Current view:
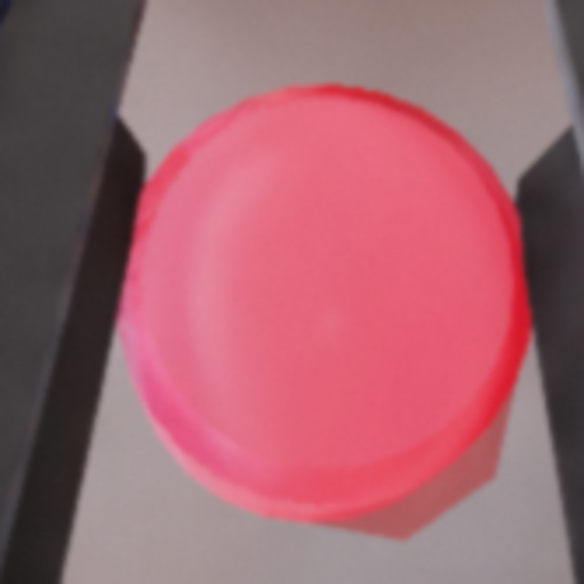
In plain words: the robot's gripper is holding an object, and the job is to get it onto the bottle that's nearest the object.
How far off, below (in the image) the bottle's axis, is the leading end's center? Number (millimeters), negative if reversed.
-6.9
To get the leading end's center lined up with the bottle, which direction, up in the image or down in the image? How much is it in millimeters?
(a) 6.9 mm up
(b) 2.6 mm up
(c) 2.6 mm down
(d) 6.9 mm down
d
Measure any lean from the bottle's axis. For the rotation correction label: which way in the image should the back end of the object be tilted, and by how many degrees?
Right, 6°
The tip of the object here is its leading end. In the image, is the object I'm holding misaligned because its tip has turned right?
Yes
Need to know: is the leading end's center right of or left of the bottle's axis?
Left
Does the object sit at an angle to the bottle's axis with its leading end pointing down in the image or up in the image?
Down
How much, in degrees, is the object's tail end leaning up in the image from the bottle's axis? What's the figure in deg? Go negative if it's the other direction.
19
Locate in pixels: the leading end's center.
(315, 327)
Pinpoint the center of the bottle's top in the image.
(383, 396)
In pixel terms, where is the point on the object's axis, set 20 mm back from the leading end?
(330, 272)
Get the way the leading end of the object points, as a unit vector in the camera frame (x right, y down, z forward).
[-0.10, 0.40, 0.91]
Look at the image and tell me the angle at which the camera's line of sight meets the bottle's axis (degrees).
17°
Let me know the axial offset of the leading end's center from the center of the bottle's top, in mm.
6.0 mm
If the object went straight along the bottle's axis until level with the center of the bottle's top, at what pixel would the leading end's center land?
(303, 315)
